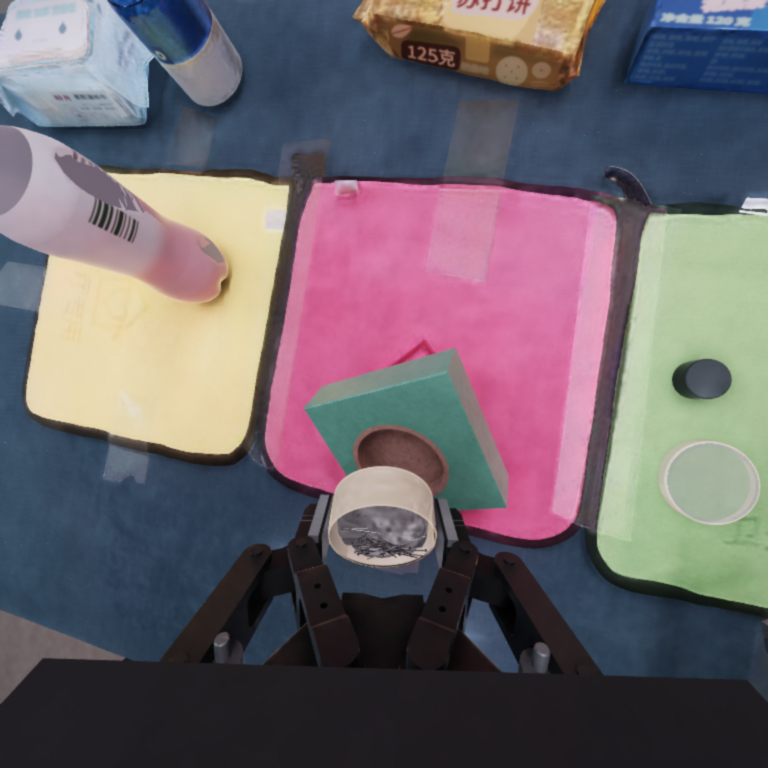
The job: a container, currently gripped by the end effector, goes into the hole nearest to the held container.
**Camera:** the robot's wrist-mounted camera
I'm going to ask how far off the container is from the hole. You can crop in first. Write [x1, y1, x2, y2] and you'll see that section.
[280, 360, 500, 580]
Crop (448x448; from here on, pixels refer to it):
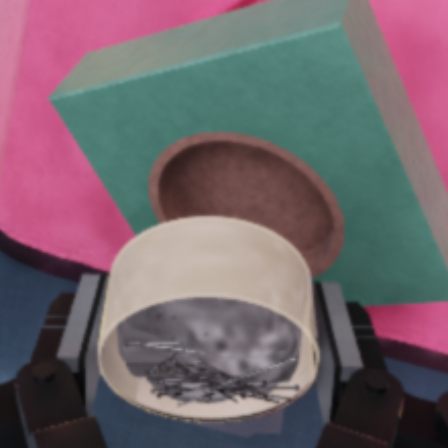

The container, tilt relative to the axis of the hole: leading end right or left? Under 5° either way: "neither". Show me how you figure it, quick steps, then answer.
Leading end at (210, 285)
30 mm back along its center line: (208, 383)
If it were straight, that would be at (172, 375)
The difference has a component of 35.8 px right
At about 3.95 px/mm, that's 35.8 / 3.95 = 9.1 mm
Its tail end leans asin(9.1 / 30) = 18° that way, so its leading end points left
So: Left

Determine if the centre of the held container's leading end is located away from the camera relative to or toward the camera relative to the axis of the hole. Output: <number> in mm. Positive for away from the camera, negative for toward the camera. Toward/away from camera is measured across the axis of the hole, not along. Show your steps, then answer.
Leading end at (210, 285), hole at (242, 213)
Gap along the axis ≈ 33.8 mm
Pushed straight in, it lands at (243, 204)
Its miss has a component of 8.3 px toward the camera
Scale that way ≈ 2.1 px/mm
Offset = 8.3 / 2.1 = 4.0 mm
So: -4.0

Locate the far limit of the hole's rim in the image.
(220, 267)

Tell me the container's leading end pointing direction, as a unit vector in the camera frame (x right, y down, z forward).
[0.02, -0.57, 0.82]
